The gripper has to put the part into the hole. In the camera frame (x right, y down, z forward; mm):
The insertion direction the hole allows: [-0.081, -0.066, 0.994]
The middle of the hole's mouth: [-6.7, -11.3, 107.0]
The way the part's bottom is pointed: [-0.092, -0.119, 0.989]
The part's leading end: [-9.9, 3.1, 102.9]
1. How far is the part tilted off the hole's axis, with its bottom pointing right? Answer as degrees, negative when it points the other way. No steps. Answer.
-1

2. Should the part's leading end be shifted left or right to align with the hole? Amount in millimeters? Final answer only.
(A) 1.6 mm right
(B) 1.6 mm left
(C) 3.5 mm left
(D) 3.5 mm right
D

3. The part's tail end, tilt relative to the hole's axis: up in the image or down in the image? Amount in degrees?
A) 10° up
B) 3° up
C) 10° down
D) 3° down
D

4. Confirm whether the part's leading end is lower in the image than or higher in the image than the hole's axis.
Lower
